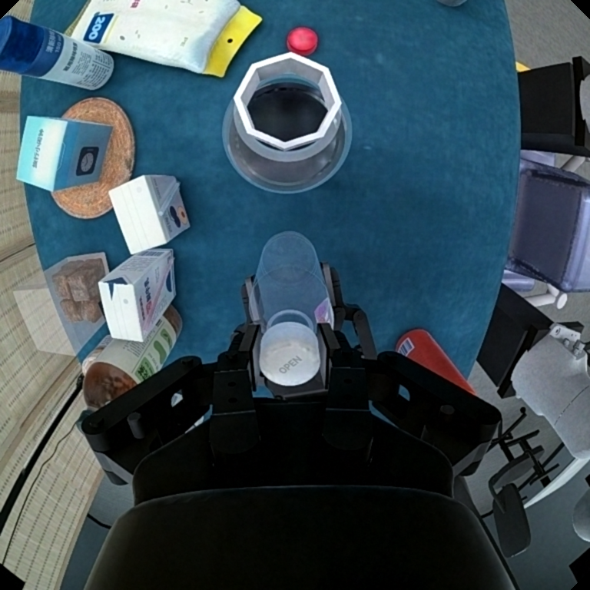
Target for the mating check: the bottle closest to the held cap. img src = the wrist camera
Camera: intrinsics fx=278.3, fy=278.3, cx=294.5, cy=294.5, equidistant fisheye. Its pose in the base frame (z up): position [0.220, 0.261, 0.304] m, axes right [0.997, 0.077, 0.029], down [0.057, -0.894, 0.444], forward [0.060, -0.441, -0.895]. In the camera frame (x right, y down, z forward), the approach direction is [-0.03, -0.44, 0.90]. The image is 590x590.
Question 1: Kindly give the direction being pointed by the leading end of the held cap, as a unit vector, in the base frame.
[0.01, -0.01, -1.00]
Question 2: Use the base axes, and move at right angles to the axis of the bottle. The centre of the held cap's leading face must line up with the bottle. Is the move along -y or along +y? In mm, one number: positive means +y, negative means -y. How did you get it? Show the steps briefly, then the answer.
Move right ≈ 0.6 mm, along [1.00, 0.09, 0.00]
Move farther from the camera ≈ 2.4 mm, along [0.09, -1.00, 0.00]
y: 0.6 × 0.09 + 2.4 × -1.0 = -2.3 mm
Answer: -2.3
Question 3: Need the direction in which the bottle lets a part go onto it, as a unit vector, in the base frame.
[0.00, 0.00, -1.00]
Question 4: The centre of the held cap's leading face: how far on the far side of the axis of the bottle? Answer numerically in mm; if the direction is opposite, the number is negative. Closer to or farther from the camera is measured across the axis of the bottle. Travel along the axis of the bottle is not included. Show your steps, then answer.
Leading end at (289, 346), bottle at (290, 331)
Gap along the axis ≈ 18.8 mm
Pushed straight on, it lands at (289, 328)
Its miss has a component of 3.1 px closer to the camera
Scale that way ≈ 1.31 px/mm
Offset = 3.1 / 1.31 = 2.4 mm
Answer: -2.4
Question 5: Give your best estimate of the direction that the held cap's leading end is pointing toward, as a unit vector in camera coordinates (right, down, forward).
[-0.02, -0.43, 0.90]
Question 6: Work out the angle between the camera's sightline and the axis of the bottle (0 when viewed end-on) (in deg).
34
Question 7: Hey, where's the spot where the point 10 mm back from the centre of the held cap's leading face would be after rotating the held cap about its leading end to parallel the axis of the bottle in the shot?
(289, 357)
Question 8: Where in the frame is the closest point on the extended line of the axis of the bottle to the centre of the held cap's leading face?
(290, 349)
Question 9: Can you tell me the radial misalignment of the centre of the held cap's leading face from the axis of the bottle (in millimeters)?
2.5
